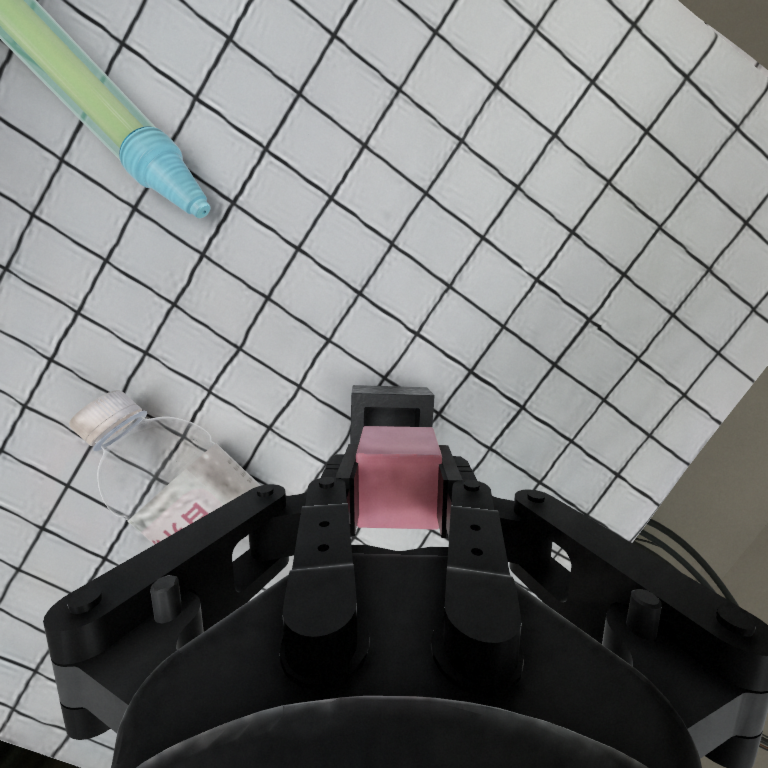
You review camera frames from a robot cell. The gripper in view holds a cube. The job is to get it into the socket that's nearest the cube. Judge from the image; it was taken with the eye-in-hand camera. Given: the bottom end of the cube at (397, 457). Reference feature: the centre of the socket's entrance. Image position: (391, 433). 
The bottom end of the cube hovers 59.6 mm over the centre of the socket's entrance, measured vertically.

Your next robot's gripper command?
Tilt the cube's tail end 5 degrees right, pivoting on its leading end. Roll it 2 degrees clockwise, as seen from its tail end. Move the cube 8.0 mm farther from the camera. Then slide it straight in.
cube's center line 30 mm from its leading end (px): (398, 489)
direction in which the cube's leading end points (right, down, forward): [0.03, -0.21, 0.98]
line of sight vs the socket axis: 19 degrees
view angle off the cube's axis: 24 degrees
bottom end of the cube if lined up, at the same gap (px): (400, 473)
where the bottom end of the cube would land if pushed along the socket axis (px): (388, 422)
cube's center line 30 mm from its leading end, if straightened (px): (405, 487)
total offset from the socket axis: 8.0 mm
